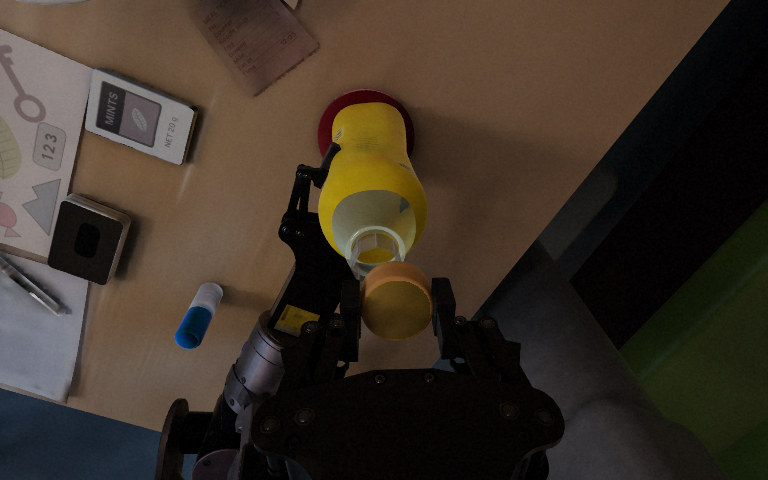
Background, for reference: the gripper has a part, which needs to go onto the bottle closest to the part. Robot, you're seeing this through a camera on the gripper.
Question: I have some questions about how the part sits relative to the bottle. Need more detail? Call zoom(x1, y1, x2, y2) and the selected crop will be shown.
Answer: zoom(320, 200, 460, 340)
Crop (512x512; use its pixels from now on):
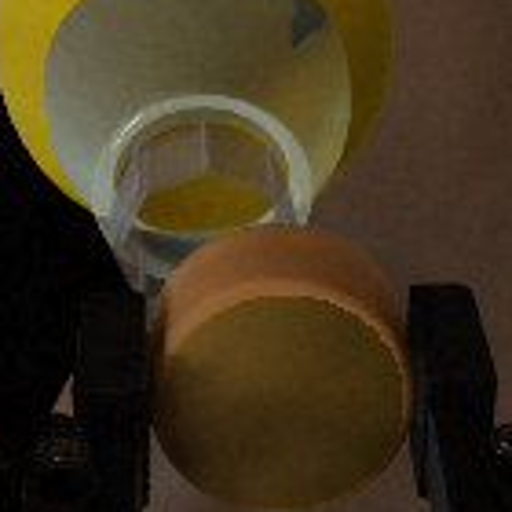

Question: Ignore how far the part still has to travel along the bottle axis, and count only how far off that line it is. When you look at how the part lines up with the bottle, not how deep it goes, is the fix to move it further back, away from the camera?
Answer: Yes

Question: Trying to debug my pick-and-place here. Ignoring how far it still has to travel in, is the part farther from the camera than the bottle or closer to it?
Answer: Closer

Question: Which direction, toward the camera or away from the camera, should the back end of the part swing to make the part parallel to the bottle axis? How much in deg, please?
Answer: away, 11°

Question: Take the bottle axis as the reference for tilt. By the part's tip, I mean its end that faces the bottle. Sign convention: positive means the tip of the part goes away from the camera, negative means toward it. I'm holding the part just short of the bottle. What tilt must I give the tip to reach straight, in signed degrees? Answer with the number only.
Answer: -11

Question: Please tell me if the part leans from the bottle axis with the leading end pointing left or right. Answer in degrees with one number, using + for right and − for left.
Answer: 1

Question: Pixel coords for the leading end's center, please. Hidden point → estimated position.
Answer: (276, 340)

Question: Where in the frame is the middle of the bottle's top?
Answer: (205, 246)

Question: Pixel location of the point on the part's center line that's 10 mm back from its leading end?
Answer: (280, 378)

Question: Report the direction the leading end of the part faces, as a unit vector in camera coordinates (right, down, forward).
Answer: [-0.02, -0.34, 0.94]

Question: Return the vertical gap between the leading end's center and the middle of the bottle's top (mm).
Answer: 26.3 mm

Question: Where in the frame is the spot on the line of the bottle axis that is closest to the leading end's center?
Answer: (212, 364)

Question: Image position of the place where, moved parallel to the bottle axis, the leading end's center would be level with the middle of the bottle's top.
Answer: (262, 223)
